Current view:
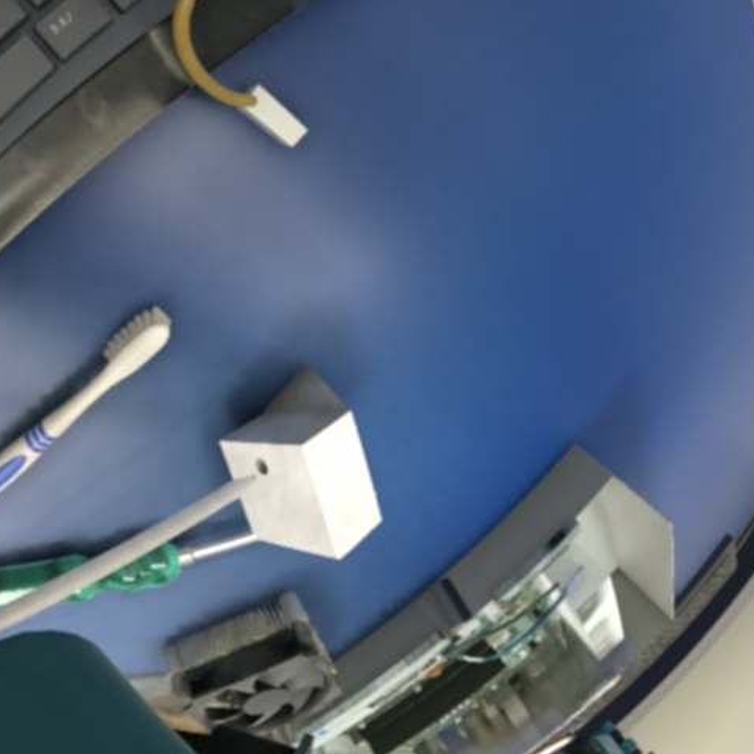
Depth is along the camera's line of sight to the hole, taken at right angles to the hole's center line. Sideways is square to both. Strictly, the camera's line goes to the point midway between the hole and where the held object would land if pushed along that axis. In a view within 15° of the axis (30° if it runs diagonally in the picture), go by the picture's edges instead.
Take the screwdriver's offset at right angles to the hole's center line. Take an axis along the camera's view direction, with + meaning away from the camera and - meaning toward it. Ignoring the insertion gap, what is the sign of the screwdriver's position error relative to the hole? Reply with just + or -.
-
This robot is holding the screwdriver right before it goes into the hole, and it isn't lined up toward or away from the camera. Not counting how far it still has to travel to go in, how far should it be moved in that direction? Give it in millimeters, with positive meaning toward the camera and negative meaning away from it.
-5.0 mm
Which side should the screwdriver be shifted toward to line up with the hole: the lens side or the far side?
the far side
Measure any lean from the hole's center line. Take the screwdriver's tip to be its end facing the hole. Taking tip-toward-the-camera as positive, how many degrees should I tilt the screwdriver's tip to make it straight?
7 degrees
